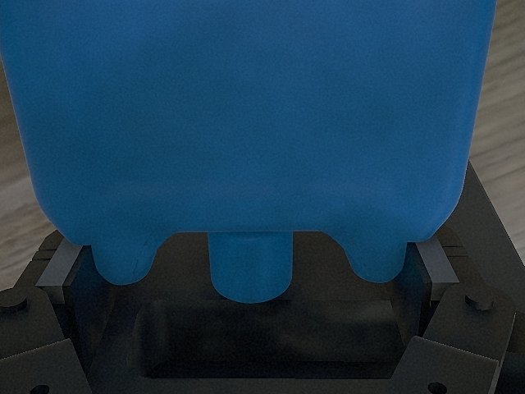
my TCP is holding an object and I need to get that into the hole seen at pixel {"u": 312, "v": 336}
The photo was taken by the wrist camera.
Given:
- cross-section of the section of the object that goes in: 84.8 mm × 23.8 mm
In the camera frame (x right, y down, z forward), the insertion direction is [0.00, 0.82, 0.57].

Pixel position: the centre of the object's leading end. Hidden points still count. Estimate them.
(251, 278)

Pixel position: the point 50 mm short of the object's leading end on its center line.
(246, 79)

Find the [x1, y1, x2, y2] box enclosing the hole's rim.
[126, 299, 500, 379]

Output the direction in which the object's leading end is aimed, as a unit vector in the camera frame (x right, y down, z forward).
[0.01, 0.85, 0.53]

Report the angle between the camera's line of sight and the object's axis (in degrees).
50.7 degrees

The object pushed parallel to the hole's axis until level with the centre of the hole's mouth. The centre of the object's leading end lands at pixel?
(251, 308)

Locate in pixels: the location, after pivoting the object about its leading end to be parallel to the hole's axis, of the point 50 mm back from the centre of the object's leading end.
(249, 85)

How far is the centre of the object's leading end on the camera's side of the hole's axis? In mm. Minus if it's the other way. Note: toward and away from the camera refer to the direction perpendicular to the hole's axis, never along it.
-9

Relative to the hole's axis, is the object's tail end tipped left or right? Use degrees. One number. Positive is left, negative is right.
0.9

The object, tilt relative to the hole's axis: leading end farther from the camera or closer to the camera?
closer

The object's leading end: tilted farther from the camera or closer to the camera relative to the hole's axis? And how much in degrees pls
closer, 2.9 degrees
